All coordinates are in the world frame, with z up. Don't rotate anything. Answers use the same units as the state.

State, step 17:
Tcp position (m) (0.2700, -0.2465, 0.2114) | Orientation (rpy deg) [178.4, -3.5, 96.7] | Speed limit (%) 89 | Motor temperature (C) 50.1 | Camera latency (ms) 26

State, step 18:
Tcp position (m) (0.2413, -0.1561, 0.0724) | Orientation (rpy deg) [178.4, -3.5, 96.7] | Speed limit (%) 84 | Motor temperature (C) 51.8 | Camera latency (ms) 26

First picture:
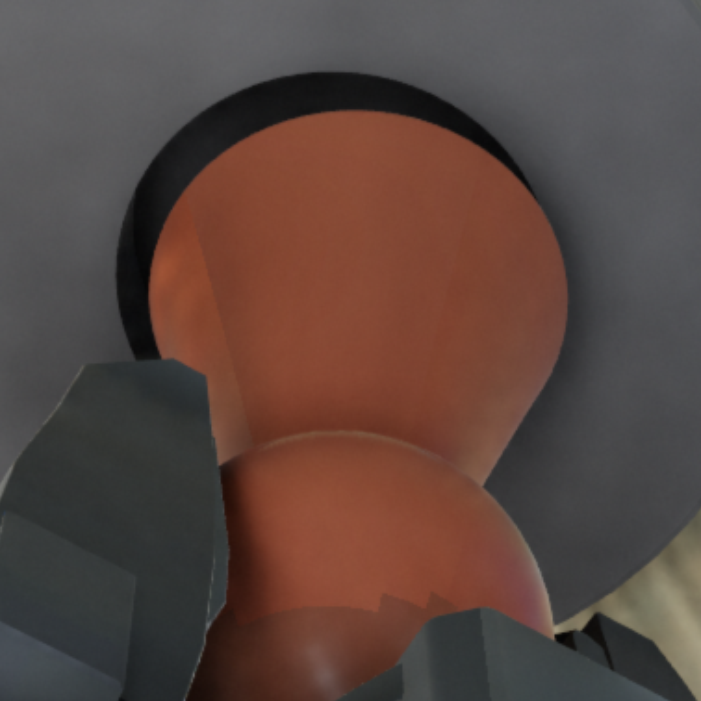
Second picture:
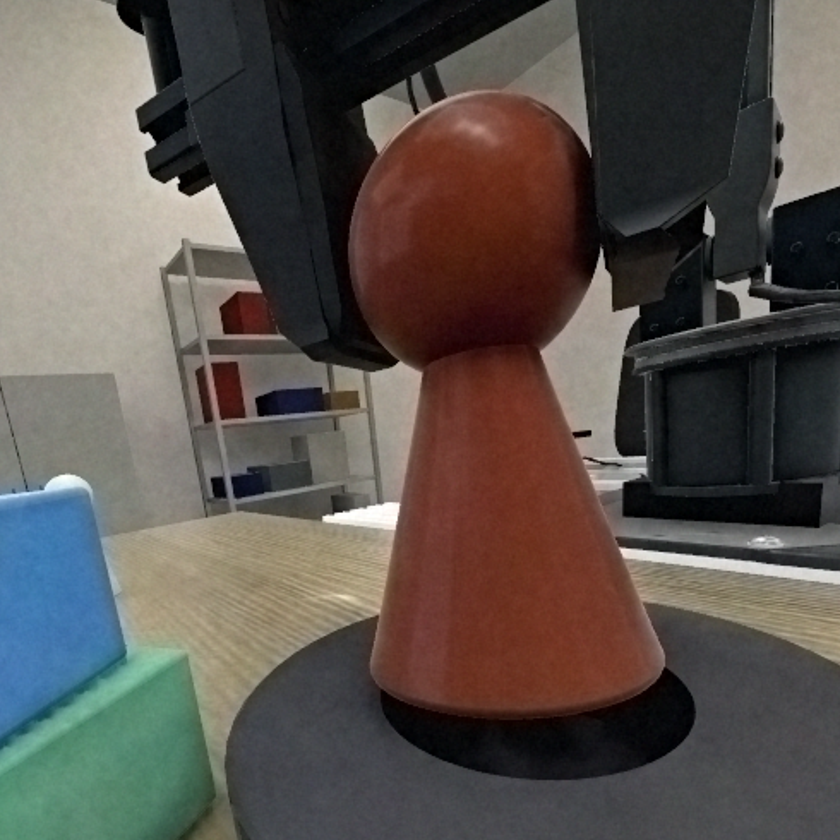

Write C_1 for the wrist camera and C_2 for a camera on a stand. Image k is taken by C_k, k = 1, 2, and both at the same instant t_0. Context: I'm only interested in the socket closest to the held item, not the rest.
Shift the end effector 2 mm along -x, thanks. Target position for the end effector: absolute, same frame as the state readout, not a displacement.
(0.2393, -0.1561, 0.0724)
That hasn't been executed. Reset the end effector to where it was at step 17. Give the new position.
(0.2700, -0.2465, 0.2114)
